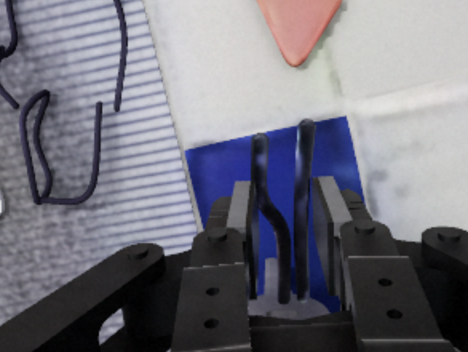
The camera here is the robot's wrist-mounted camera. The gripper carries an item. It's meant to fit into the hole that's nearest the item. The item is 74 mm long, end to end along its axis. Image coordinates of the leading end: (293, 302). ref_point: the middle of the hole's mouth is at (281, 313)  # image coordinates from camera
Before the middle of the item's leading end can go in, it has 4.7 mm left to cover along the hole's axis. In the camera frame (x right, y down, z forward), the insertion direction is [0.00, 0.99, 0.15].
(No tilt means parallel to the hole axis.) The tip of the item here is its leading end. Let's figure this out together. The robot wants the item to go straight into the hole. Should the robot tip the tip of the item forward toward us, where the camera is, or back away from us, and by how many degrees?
Forward toward us, 17.8 degrees.
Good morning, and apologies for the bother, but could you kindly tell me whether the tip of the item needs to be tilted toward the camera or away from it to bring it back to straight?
Toward
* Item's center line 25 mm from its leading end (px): (293, 249)
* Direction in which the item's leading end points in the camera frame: [0.03, 0.90, 0.45]
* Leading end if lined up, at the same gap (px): (282, 302)
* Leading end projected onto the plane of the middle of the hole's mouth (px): (293, 314)
